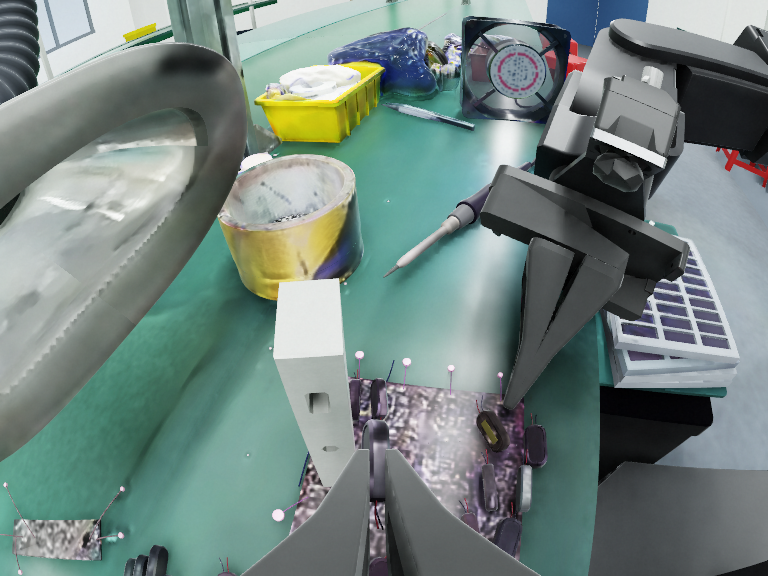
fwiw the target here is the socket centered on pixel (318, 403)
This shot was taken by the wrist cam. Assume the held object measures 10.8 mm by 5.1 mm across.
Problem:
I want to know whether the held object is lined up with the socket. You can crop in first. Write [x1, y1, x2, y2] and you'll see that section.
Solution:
[220, 290, 490, 560]
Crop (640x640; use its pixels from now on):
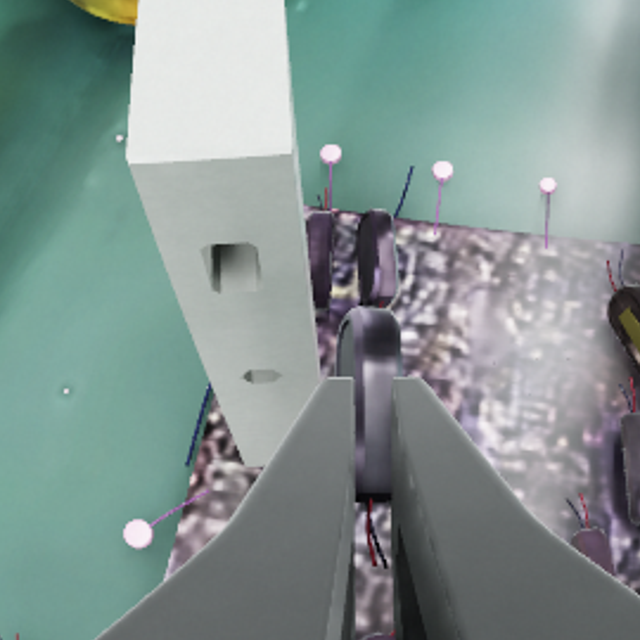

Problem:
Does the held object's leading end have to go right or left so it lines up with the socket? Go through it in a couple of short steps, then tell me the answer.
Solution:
Leading end at [366, 311], socket at [233, 269]
Gap along the axis ≈ 6.8 mm
Pushed straight in, it lands at [360, 258]
Its miss has a component of 127.6 px right
Scale that way ≈ 8.75 px/mm
Offset = 127.6 / 8.75 = 14.6 mm
Answer: Left

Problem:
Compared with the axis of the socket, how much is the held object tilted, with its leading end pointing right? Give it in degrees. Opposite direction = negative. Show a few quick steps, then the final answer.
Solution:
Leading end at [366, 311]
20 mm back along its center line: [368, 488]
If it were straight, that would be at [388, 483]
The difference has a component of 18.5 px left
At about 9.84 px/mm, that's 18.5 / 9.84 = 1.9 mm
Its back end leans asin(1.9 / 20) = 5° that way, so its leading end points right
Answer: 5

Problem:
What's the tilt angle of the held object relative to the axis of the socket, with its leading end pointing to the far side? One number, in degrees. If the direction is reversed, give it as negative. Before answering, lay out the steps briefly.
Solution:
Leading end at [366, 311]
20 mm back along its center line: [368, 488]
If it were straight, that would be at [388, 483]
The difference has a component of 4.6 px to the far side
At about 2.42 px/mm, that's 4.6 / 2.42 = 1.9 mm
Its back end leans asin(1.9 / 20) = 5° that way, so its leading end points to the near side
Answer: -5

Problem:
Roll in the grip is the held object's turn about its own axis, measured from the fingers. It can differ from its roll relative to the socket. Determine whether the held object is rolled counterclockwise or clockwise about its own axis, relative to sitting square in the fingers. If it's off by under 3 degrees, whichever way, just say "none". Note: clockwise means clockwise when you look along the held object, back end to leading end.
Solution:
Clockwise

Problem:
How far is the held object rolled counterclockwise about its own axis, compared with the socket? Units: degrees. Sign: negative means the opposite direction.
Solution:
-14

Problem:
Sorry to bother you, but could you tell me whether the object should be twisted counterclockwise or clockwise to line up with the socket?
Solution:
Counterclockwise

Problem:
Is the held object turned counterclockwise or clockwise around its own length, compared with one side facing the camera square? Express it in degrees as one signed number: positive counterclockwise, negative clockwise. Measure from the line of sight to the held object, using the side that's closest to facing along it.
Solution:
-14
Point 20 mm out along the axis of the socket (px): [240, 434]
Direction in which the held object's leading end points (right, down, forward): [-0.02, -0.77, 0.63]
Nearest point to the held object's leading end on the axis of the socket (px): [235, 322]
